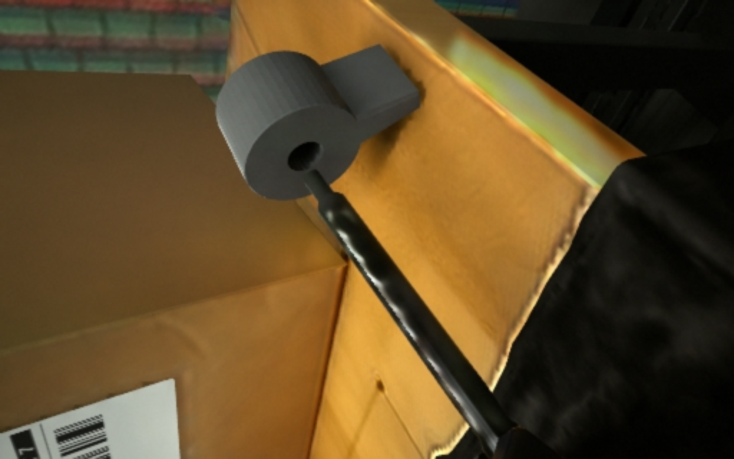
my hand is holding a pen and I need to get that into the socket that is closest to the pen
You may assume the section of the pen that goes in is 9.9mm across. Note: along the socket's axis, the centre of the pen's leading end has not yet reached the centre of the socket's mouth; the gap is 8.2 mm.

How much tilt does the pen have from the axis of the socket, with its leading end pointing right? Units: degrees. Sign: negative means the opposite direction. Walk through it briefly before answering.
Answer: Leading end at (311, 176)
50 mm back along its center line: (396, 295)
If it were straight, that would be at (382, 300)
The difference has a component of 15.2 px right
At about 3.54 px/mm, that's 15.2 / 3.54 = 4.3 mm
Its tail end leans asin(4.3 / 50) = 5° that way, so its leading end points left
=> -5

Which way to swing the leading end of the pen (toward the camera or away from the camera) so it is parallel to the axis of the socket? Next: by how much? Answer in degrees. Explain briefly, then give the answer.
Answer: If it were straight, the pen would be seen about 52° from end-on
It's seen about 56° from end-on
Its tail end leans 56 - 52 = 4° away from the camera, so its leading end points toward the camera
=> Away, 4°

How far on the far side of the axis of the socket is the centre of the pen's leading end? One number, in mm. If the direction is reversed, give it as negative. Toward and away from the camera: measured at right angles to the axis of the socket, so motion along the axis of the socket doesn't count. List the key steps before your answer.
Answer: Leading end at (311, 176), socket at (305, 156)
Gap along the axis ≈ 8.2 mm
Pushed straight in, it lands at (301, 159)
Its miss has a component of 0.4 px away from the camera
Scale that way ≈ 1.94 px/mm
Offset = 0.4 / 1.94 = 0.2 mm
=> +0.2

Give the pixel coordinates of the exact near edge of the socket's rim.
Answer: (299, 145)

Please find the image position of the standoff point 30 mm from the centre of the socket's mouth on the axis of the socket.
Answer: (344, 222)

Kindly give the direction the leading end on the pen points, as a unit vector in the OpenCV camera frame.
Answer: [-0.54, -0.72, 0.43]

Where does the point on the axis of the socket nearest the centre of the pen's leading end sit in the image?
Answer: (315, 173)
